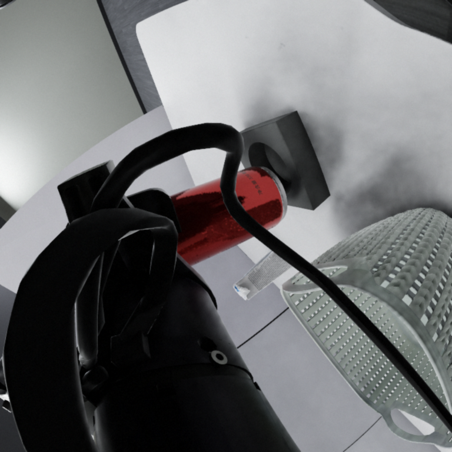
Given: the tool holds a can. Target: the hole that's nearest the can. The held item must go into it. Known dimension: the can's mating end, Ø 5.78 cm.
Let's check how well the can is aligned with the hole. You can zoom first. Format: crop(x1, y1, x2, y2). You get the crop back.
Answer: crop(180, 100, 380, 300)
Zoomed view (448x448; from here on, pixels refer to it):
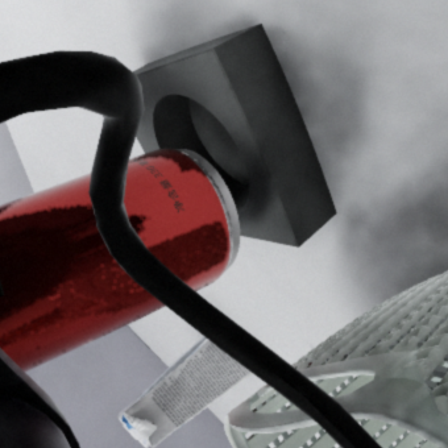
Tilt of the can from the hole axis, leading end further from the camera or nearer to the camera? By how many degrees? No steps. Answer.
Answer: 5 degrees further
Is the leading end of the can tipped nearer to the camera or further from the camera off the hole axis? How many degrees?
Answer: 5 degrees further
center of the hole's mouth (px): [198, 155]
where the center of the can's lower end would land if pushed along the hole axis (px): [234, 184]
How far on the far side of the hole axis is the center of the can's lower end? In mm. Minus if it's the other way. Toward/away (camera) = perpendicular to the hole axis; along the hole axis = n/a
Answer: -11.1
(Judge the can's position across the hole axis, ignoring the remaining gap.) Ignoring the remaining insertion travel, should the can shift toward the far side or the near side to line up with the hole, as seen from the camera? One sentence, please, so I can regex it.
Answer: It should shift toward the far side.
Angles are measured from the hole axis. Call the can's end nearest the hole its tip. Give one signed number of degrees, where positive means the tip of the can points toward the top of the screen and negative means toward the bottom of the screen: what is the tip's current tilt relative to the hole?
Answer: -12
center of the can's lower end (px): [198, 210]
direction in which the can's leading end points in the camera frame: [0.87, -0.38, 0.31]
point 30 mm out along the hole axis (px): [147, 190]
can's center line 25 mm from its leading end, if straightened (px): [152, 244]
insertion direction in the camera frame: [0.79, -0.58, 0.22]
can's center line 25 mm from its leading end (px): [147, 231]
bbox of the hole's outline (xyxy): [153, 94, 249, 213]
